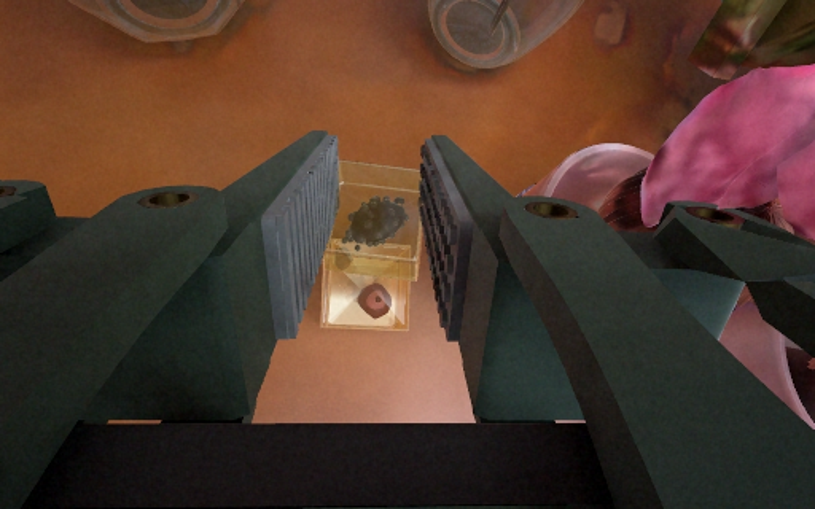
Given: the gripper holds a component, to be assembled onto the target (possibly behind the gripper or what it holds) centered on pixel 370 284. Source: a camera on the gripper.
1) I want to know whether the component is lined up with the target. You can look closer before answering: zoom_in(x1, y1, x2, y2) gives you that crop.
zoom_in(250, 120, 520, 390)
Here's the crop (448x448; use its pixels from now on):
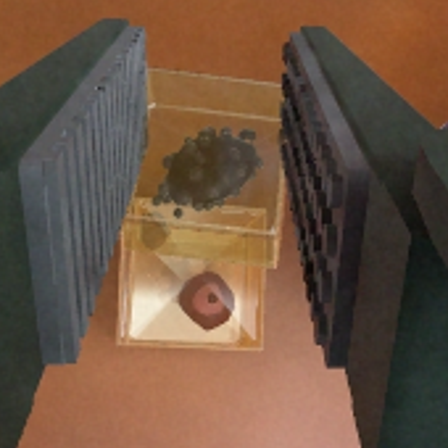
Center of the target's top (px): (199, 273)
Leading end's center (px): (210, 183)
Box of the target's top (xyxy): [123, 195, 268, 351]
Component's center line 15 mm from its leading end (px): (209, 149)
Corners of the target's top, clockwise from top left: (134, 195), (268, 207), (263, 351), (123, 346)
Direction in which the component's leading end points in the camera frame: [-0.06, 0.34, 0.94]
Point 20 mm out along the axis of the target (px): (216, 260)
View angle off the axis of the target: 12 degrees
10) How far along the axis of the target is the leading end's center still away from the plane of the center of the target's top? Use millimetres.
Can't tell exactly when looking along the axis: roughly 11 to 26 mm. A side view would settle it.
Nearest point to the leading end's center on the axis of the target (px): (213, 262)
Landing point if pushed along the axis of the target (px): (196, 202)
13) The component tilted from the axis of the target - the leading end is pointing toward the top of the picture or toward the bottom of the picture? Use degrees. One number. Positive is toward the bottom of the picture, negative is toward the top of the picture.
8
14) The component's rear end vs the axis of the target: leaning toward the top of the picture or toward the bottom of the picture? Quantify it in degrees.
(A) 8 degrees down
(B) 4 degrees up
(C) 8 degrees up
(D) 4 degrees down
C
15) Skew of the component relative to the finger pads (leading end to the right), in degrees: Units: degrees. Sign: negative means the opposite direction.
0
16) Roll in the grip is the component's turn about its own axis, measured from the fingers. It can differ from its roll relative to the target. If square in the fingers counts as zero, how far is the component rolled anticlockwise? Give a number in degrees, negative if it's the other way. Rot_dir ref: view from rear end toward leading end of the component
-6
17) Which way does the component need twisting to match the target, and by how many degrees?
Counterclockwise, 6°
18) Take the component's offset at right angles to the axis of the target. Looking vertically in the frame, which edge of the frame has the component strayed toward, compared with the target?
The top edge
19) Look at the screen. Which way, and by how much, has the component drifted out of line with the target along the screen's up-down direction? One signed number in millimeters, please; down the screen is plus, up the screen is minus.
-16 mm
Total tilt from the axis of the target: 14 degrees
